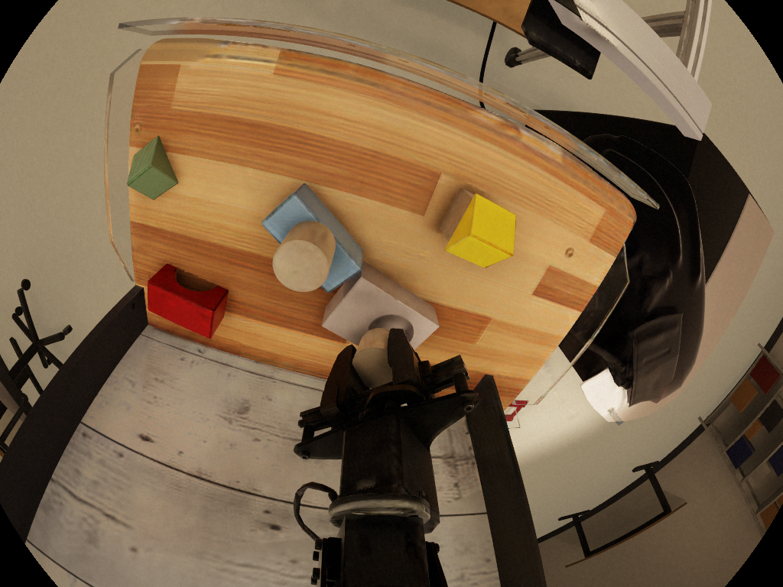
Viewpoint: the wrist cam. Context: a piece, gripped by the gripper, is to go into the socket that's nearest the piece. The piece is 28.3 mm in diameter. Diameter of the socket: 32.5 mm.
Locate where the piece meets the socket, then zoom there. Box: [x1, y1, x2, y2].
[310, 290, 440, 420]
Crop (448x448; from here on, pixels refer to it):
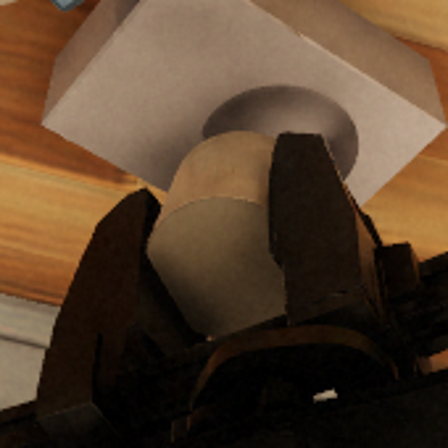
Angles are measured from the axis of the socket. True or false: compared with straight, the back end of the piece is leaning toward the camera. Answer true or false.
true
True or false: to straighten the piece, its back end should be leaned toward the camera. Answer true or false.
false
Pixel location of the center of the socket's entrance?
[278, 149]
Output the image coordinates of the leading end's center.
[245, 197]
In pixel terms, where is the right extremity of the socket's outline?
[358, 145]
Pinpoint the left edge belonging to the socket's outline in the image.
[197, 153]
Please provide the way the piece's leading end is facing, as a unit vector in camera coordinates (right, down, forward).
[0.08, -0.27, 0.96]
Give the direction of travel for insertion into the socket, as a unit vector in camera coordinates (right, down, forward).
[-0.04, -0.53, 0.85]
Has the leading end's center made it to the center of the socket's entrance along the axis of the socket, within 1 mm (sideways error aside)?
No
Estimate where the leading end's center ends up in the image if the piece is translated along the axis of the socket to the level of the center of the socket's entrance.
[244, 157]
